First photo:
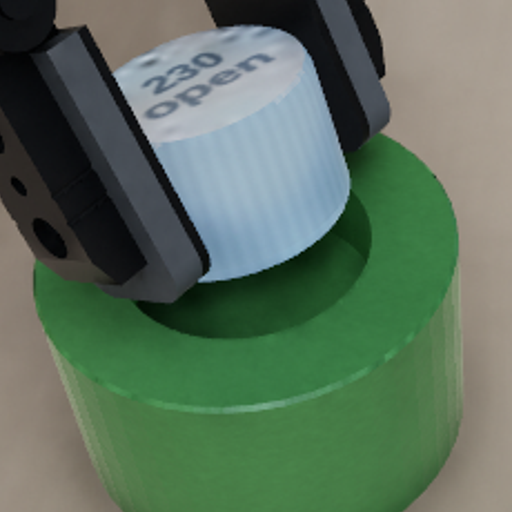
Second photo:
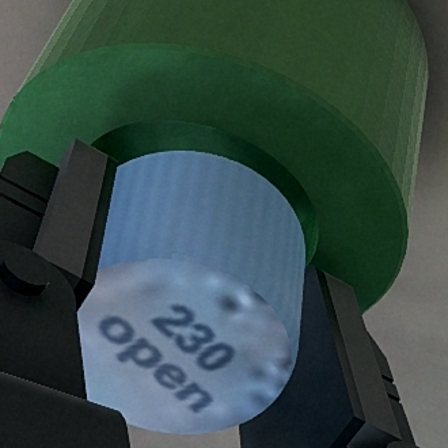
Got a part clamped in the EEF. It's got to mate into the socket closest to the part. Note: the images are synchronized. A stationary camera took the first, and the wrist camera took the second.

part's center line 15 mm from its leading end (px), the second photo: [177, 313]
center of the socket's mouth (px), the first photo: [244, 243]
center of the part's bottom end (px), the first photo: [240, 213]
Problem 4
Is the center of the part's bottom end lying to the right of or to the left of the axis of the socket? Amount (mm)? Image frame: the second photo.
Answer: right, 1 mm
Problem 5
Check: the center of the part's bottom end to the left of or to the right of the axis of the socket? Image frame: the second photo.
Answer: right
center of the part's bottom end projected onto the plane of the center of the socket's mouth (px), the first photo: [245, 239]
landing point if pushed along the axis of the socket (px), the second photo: [198, 216]
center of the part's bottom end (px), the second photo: [189, 243]
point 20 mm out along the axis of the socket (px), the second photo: [156, 321]
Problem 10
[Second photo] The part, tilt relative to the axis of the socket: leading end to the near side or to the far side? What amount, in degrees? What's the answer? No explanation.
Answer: far side, 12°
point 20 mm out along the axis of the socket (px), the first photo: [224, 140]
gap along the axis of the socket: 5 mm
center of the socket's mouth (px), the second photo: [192, 215]
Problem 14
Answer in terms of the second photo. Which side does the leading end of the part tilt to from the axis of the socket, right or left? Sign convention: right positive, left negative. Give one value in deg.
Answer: -5
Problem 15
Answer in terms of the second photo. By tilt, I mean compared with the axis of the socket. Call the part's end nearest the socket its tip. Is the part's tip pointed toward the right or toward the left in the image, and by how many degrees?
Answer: Toward the left, 5°
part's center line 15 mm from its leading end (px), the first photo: [210, 126]
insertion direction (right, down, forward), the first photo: [0.09, 0.66, 0.74]
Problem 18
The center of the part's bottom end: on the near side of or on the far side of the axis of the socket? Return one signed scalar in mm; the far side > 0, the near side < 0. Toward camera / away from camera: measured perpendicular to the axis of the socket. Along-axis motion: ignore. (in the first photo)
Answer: +1
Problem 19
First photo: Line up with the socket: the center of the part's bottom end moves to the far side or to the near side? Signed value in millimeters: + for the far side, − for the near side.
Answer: -1
